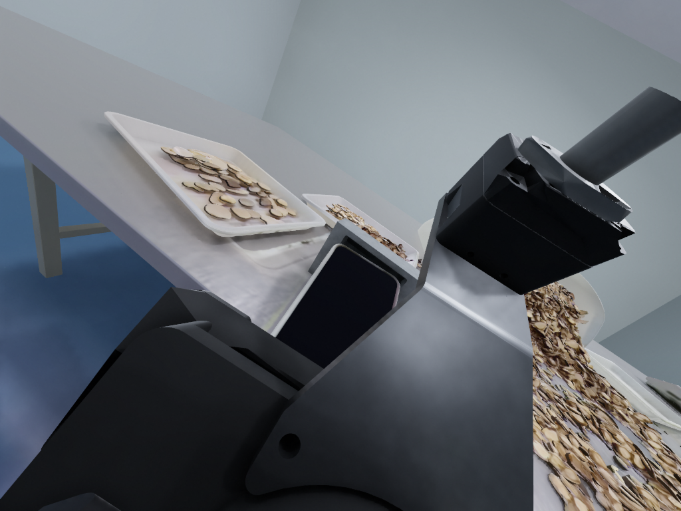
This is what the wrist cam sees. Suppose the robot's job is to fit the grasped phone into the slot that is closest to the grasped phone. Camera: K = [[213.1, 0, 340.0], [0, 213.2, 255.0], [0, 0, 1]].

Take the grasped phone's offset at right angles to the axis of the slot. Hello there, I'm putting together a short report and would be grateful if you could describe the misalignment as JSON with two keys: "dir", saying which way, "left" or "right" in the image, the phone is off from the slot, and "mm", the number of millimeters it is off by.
{"dir": "left", "mm": 2.8}
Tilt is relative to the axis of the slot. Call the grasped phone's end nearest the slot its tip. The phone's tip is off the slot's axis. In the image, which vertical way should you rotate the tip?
Down
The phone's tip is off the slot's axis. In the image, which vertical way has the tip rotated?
Up
